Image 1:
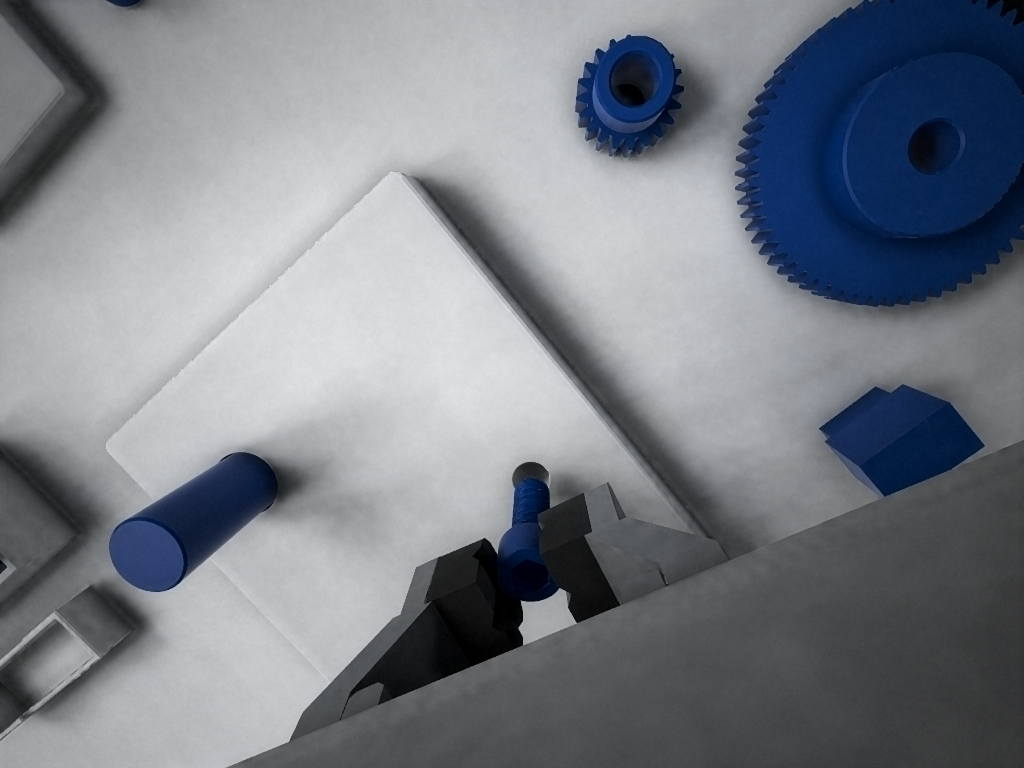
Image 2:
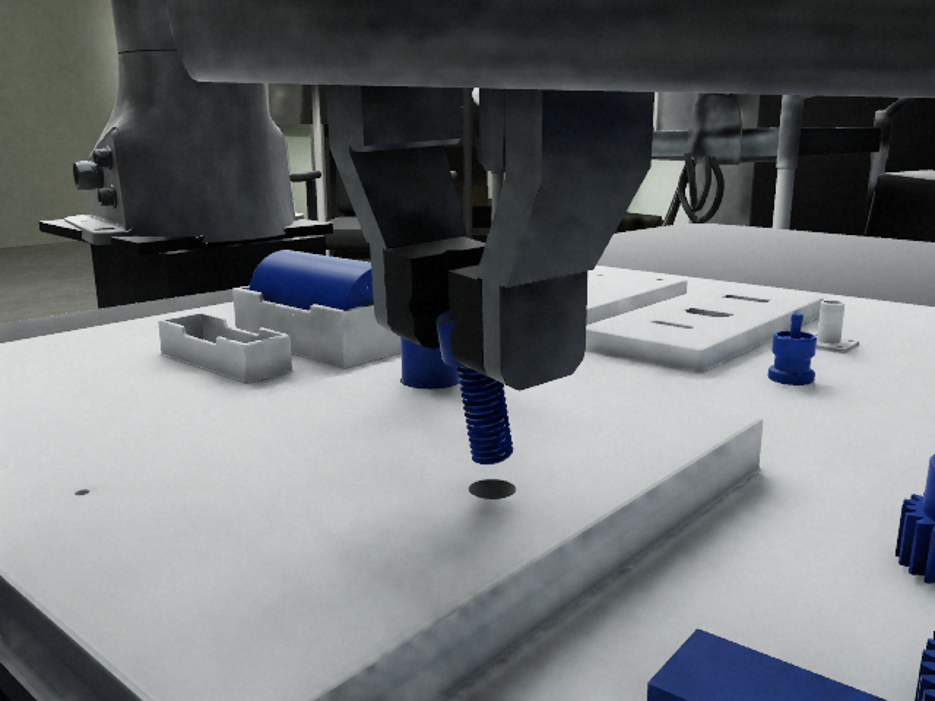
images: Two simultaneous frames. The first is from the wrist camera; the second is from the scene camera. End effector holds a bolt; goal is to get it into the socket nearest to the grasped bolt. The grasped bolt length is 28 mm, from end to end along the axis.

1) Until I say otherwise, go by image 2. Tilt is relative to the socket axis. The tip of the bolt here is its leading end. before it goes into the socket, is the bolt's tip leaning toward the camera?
no
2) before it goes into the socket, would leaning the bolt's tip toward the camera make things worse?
no
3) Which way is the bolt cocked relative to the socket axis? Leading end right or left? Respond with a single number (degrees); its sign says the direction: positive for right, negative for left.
+8
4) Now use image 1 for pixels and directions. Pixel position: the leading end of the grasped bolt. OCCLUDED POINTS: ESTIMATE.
(532, 492)
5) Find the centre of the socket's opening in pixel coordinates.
(531, 479)
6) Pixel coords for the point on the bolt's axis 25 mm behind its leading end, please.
(530, 564)
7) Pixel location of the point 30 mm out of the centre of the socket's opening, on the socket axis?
(522, 540)
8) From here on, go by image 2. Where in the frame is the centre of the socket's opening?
(492, 488)
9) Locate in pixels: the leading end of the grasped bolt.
(492, 455)
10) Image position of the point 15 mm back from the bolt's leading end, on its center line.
(481, 382)
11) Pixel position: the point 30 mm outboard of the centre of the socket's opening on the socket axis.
(492, 337)
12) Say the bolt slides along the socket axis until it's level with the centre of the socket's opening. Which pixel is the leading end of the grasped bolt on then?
(492, 489)
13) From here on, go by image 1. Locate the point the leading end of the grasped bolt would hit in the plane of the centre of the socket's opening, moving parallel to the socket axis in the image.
(533, 480)
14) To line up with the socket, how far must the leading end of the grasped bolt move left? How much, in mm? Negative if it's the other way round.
+1
